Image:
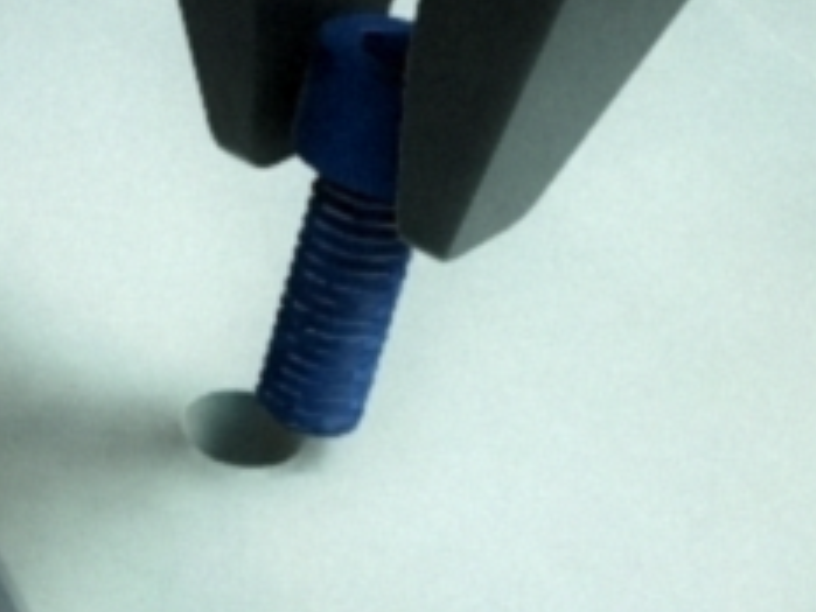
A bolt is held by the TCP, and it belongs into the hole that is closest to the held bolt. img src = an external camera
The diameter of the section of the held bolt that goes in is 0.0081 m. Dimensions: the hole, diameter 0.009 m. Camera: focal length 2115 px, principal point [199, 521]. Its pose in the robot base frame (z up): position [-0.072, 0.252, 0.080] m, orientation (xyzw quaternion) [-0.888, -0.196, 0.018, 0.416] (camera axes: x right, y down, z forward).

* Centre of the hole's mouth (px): [243, 426]
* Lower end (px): [307, 408]
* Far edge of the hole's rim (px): [251, 390]
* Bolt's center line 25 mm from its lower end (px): [397, 98]
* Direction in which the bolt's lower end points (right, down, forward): [-0.21, 0.80, 0.56]
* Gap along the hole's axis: 3 mm
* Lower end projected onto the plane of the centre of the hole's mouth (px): [300, 438]
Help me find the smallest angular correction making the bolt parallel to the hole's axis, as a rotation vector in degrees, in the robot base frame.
[7, -2, 0]
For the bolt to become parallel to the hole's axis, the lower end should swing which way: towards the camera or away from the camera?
Away
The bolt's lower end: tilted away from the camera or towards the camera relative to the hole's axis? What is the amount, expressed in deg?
Towards, 7°
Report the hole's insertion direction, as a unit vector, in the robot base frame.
[0.00, 0.00, -1.00]
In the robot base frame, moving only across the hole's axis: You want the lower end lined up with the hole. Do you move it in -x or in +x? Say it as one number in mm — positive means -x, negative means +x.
4
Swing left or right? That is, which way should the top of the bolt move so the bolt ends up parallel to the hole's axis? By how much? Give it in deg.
Left, 4°
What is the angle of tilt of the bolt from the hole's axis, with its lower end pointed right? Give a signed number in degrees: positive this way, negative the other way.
-4
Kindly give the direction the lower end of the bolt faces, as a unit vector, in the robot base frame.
[-0.04, -0.13, -0.99]
